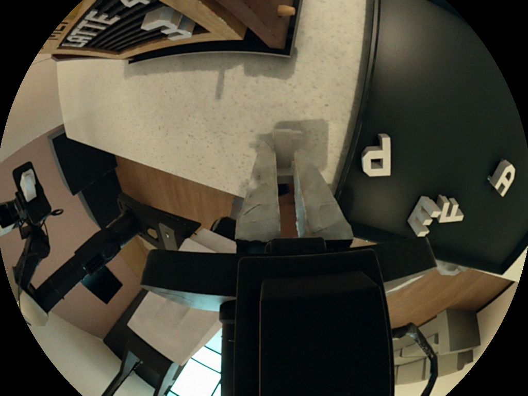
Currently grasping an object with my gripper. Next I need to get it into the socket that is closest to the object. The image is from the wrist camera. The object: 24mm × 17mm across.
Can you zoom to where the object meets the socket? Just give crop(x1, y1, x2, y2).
crop(220, 110, 340, 230)
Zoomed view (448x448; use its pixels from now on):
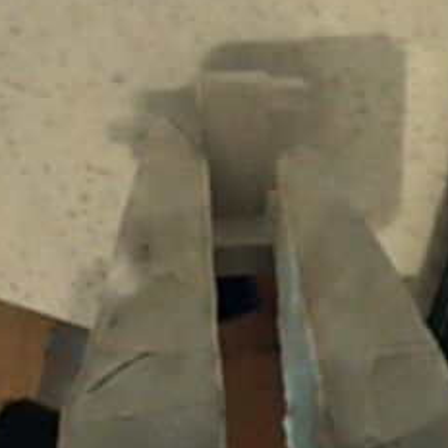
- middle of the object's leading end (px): (250, 238)
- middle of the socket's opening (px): (201, 290)
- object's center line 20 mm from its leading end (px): (251, 133)
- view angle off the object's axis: 60°
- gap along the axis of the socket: 7 mm
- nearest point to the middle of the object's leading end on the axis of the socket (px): (192, 255)
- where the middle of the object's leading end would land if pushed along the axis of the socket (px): (257, 273)

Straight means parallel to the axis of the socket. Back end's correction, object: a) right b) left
b

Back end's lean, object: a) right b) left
a

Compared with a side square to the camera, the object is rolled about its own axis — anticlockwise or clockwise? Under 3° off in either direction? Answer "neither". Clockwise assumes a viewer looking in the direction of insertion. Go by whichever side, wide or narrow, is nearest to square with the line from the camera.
anticlockwise

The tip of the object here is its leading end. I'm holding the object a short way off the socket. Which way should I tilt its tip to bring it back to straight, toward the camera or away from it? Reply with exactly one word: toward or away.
toward

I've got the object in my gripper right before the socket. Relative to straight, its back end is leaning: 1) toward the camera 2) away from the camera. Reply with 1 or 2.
1

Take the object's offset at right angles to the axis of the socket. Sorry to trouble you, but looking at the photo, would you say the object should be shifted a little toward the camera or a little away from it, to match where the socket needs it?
toward

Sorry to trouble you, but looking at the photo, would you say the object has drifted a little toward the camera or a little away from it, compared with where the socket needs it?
away
